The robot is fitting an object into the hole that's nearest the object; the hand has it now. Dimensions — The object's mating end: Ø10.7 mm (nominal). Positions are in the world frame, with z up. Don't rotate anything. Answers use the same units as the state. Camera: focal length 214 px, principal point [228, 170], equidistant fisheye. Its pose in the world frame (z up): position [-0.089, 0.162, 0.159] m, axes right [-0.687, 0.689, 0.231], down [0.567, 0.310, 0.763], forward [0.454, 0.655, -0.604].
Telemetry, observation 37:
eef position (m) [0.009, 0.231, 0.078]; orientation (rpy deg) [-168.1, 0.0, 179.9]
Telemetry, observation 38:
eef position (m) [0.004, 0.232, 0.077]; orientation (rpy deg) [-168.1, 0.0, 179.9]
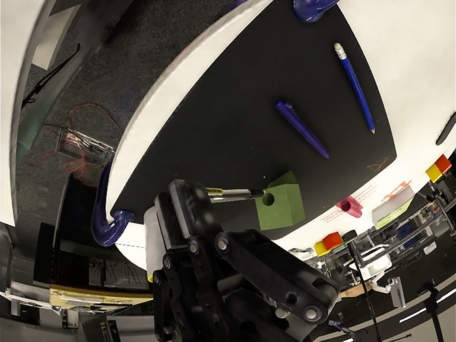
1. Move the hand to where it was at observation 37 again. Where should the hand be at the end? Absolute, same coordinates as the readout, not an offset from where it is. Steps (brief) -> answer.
Now at [0.004, 0.232, 0.077]
Move by [0.005, -0.001, 0.001]
x: 0.004 + 0.005 = 0.009
y: 0.232 - 0.001 = 0.231
z: 0.077 + 0.001 = 0.078
So: [0.009, 0.231, 0.078]
